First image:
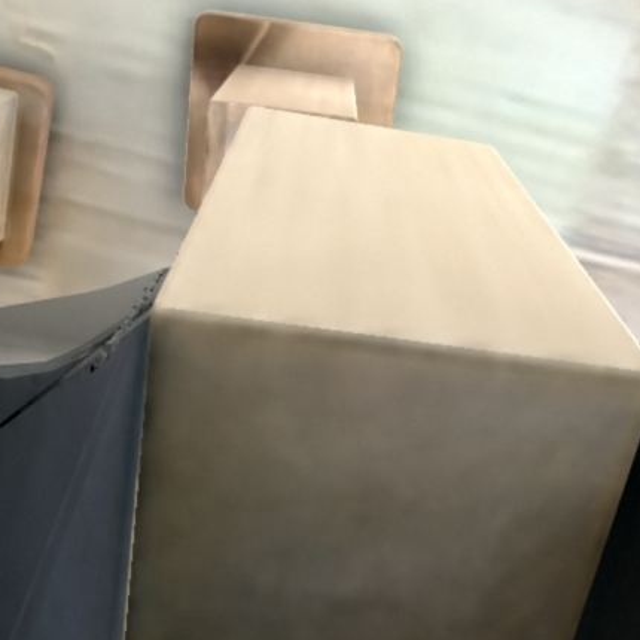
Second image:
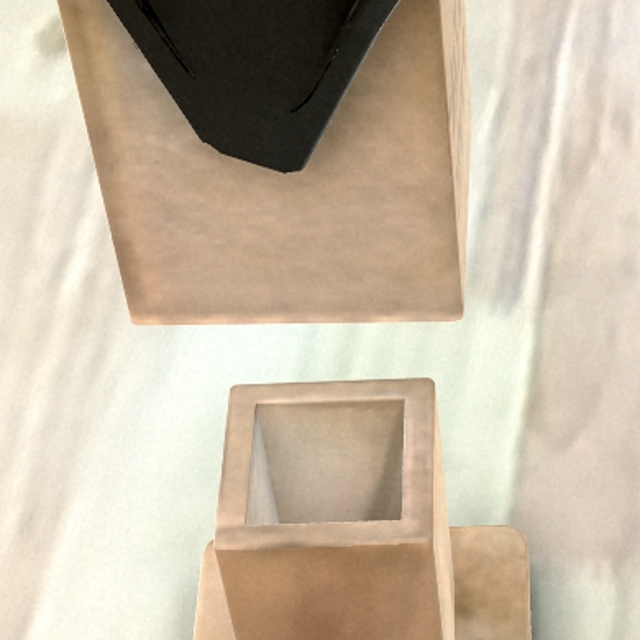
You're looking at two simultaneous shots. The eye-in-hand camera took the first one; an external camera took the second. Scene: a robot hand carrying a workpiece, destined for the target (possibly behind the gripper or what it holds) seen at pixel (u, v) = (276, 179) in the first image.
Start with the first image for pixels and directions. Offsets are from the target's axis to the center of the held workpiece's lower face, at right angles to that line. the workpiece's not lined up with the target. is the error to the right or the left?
to the right
